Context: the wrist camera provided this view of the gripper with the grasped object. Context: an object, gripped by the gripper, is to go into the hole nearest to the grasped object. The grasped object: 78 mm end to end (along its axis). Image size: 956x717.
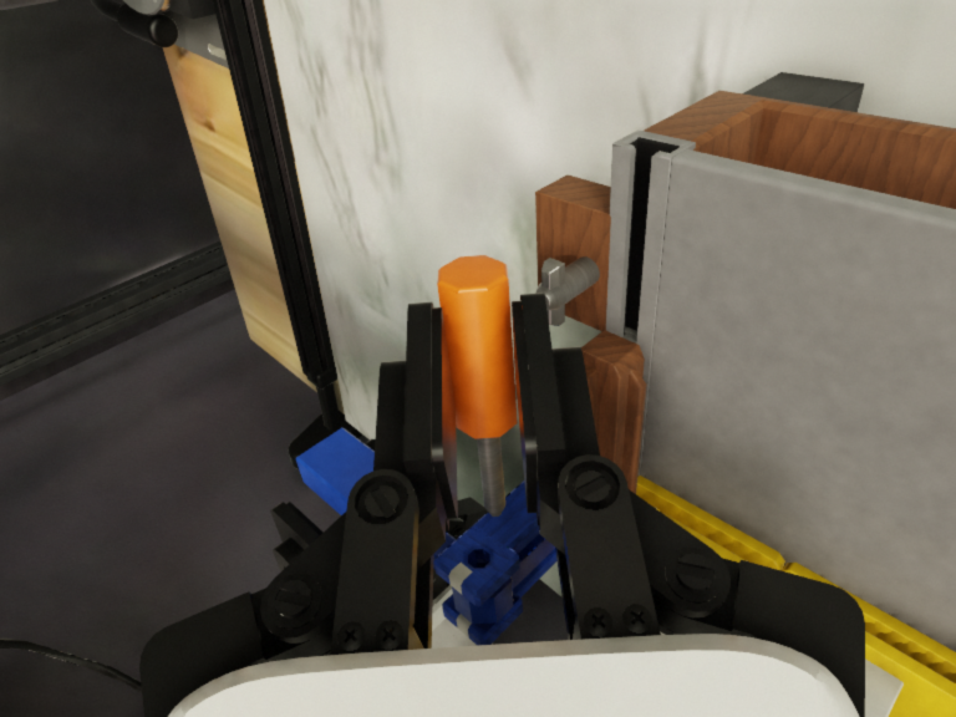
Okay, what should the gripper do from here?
Move the object 6 mm left and 1 mm toward the camera. Then push it straight in.
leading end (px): [495, 513]
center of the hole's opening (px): [478, 556]
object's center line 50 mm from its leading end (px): [482, 373]
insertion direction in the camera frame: [0.07, 0.79, 0.61]
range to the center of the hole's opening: 20.8 cm
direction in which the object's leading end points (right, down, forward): [0.08, 0.80, 0.60]
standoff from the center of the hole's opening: 16 mm
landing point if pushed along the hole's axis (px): [498, 550]
